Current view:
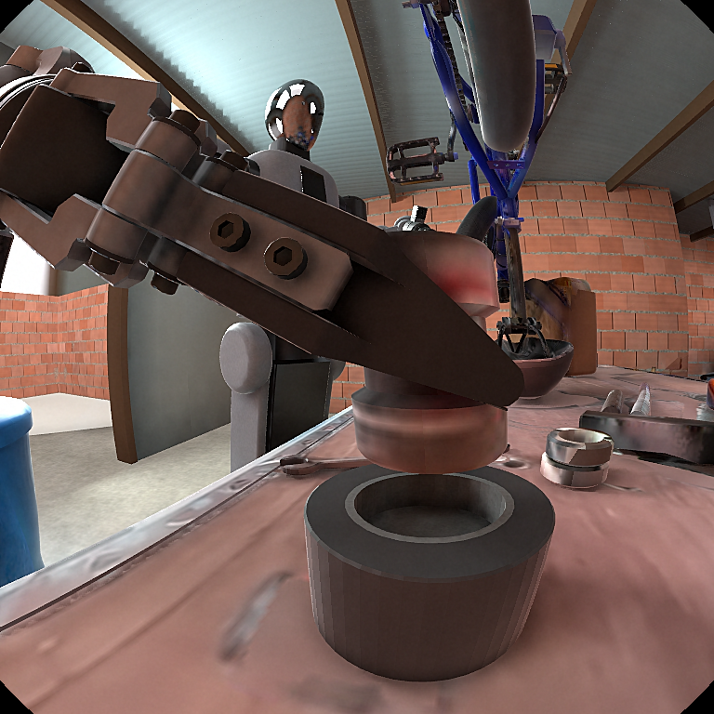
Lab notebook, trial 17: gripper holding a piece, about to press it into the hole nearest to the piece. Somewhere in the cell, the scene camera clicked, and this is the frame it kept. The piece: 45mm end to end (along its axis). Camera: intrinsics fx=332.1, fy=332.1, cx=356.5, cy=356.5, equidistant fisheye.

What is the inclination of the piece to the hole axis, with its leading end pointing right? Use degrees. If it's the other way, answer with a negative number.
0
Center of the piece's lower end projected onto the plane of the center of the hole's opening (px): (429, 499)
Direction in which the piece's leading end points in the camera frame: [0.02, 1.00, 0.06]
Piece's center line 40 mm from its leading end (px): (431, 271)
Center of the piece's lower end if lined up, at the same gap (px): (433, 448)
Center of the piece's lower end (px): (432, 447)
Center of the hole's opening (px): (430, 500)
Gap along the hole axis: 13.6 mm
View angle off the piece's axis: 71 degrees
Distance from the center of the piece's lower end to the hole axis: 0.4 mm
